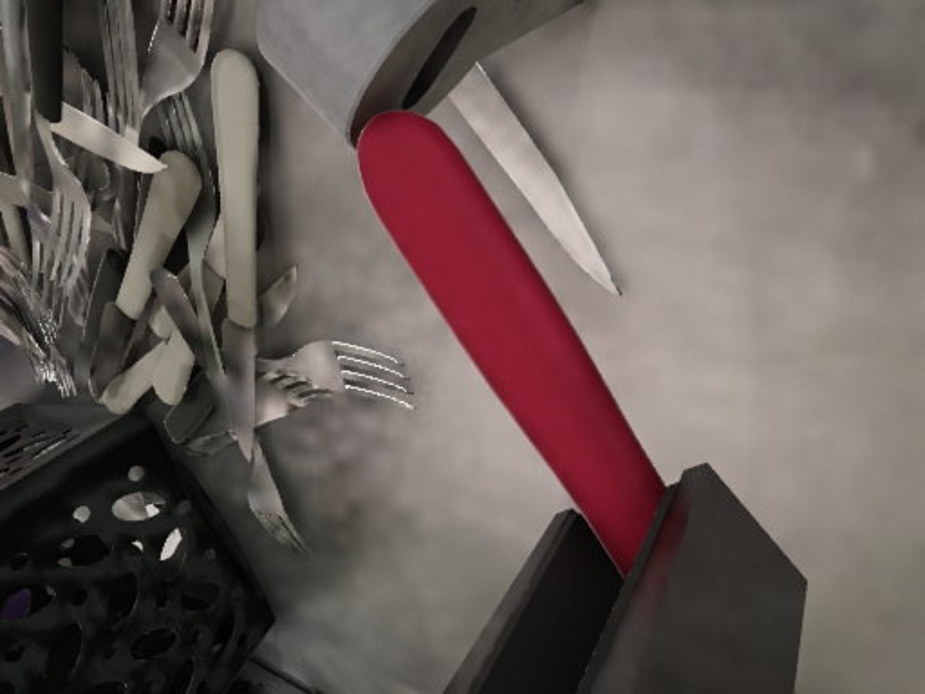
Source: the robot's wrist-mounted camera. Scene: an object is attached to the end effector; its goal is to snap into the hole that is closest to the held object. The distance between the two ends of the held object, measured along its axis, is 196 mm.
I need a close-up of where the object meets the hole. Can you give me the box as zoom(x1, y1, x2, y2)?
zoom(190, 0, 750, 560)
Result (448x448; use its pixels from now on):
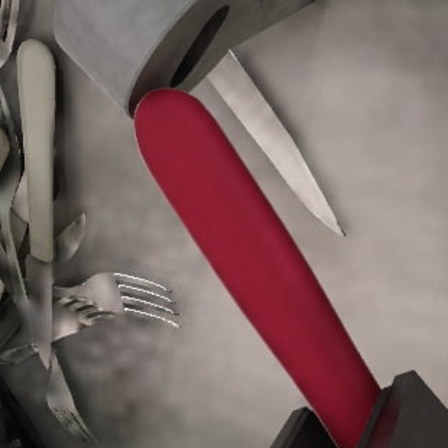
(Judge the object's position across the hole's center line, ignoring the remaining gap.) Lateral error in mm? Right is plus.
-14 mm
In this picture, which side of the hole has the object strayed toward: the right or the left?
It has strayed toward the left.
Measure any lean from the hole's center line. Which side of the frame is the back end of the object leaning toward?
Left
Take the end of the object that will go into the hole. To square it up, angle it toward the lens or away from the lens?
Toward the lens
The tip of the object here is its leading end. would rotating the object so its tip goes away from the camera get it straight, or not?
no
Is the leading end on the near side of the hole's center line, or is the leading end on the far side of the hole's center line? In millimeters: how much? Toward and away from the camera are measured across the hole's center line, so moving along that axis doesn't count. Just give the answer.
Near side, 7 mm
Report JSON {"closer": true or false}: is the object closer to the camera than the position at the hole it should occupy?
{"closer": true}
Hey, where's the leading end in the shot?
(147, 95)
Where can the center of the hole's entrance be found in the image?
(197, 49)
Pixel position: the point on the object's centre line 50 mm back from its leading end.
(282, 303)
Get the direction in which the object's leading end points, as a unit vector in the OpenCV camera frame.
[-0.54, -0.84, 0.05]
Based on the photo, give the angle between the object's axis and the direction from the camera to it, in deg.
68°
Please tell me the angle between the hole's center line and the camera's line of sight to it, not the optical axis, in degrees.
73°
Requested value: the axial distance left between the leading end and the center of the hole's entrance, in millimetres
1 mm
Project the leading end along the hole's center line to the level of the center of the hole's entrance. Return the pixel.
(144, 92)
